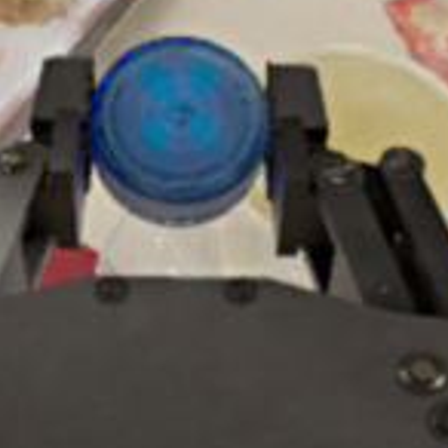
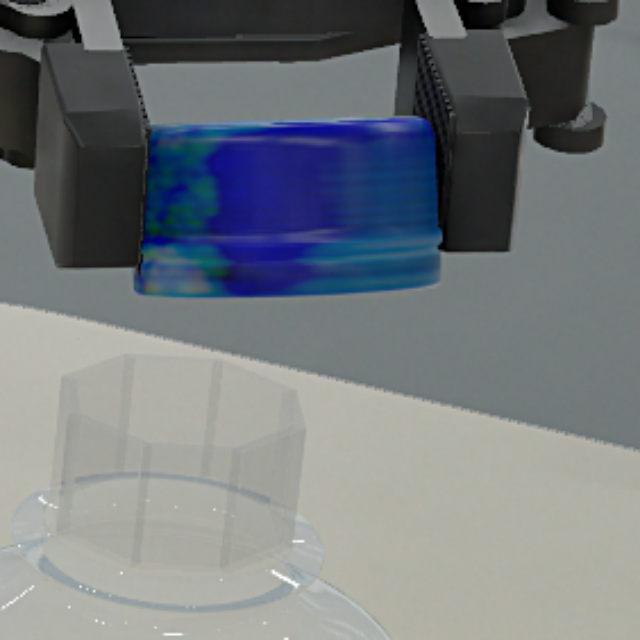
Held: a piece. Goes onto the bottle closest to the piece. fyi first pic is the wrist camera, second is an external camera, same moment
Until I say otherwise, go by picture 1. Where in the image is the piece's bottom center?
(177, 146)
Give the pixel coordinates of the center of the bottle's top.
(231, 180)
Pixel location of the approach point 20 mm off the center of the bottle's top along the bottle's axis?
(230, 113)
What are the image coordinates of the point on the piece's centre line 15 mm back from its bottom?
(180, 117)
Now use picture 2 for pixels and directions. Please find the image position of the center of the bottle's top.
(182, 402)
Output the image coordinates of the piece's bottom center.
(287, 289)
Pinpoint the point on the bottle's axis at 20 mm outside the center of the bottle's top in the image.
(202, 219)
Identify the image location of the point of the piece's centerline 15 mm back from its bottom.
(283, 142)
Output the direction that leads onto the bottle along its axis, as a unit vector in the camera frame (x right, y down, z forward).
[-0.10, 0.92, 0.39]
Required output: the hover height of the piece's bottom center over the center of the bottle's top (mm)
12.3 mm
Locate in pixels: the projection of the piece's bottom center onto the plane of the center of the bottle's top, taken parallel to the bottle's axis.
(275, 400)
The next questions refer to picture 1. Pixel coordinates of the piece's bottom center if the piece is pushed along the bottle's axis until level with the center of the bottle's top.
(181, 186)
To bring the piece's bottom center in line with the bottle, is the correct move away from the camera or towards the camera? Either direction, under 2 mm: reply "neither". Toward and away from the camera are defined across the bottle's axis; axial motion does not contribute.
neither
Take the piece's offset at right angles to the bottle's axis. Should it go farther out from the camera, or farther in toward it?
Farther out from the camera, 0.9 mm.
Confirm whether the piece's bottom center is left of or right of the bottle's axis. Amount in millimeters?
left, 9.8 mm
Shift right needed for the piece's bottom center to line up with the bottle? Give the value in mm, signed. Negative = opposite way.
9.8
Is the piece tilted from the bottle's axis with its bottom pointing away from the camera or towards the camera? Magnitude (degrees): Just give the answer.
away, 20 deg
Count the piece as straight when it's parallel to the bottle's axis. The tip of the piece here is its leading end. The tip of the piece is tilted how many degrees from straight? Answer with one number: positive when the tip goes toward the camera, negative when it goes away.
-20°
